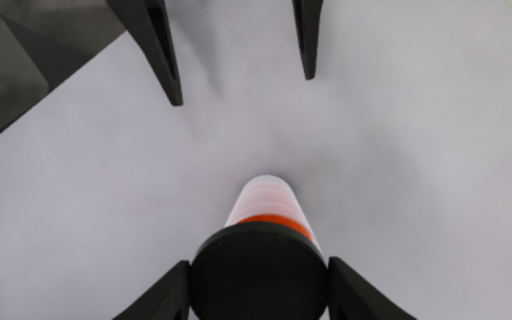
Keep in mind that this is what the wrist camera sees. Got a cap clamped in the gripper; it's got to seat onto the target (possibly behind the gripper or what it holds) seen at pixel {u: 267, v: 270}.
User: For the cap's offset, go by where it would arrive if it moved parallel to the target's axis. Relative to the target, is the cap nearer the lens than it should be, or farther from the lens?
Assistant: Nearer

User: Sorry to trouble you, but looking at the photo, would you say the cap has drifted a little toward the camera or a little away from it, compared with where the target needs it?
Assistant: toward

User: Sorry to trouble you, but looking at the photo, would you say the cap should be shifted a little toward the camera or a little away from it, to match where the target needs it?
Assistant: away

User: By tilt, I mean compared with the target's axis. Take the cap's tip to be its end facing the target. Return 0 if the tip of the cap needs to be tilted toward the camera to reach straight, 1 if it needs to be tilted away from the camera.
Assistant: 1

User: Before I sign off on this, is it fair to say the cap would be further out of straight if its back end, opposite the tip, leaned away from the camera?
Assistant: Yes

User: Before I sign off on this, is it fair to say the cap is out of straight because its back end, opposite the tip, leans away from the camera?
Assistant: Yes

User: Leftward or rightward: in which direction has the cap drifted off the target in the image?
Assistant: Leftward

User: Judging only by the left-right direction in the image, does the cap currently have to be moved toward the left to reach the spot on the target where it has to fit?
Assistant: No

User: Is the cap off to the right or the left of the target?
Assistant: It's off to the left.
